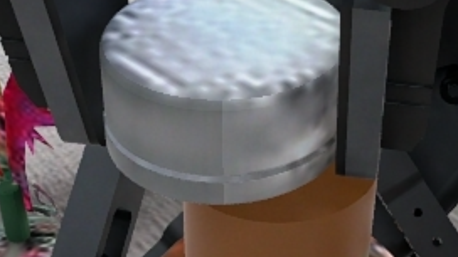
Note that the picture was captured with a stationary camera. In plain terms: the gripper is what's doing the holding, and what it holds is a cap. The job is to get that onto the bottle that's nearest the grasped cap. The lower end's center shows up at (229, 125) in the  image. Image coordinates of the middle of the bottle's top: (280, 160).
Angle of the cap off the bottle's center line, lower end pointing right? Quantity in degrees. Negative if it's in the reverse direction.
0
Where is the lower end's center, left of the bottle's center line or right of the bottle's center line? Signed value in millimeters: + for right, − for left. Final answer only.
-9
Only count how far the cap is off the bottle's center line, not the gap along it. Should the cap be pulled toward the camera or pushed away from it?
pulled
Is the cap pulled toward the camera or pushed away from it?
pushed
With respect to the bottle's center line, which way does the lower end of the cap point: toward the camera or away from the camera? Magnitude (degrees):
Away, 4°
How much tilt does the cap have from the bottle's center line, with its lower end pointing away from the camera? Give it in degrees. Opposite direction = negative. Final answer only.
4
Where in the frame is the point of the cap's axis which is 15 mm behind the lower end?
(225, 51)
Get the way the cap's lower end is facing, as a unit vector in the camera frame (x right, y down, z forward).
[-0.04, 0.82, 0.57]
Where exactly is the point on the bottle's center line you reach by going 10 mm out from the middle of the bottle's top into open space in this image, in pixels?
(280, 111)
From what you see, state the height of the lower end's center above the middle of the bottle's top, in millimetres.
6 mm
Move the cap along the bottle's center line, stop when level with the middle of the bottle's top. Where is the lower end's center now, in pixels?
(230, 153)
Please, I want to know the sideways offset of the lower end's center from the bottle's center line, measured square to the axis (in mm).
9 mm
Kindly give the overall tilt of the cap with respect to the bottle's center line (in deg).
4°
